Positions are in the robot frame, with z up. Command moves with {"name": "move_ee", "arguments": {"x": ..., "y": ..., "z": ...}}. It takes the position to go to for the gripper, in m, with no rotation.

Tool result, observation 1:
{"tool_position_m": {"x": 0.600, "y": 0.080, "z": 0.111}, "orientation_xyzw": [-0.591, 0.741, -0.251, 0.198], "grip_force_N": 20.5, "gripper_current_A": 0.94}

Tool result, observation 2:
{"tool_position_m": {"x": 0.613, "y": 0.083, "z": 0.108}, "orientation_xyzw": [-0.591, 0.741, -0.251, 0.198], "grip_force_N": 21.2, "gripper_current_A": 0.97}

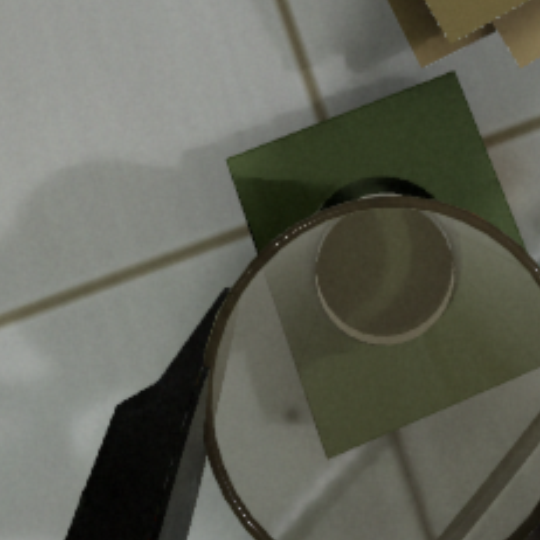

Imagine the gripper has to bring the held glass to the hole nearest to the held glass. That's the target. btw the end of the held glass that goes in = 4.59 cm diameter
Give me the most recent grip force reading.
21.2 N
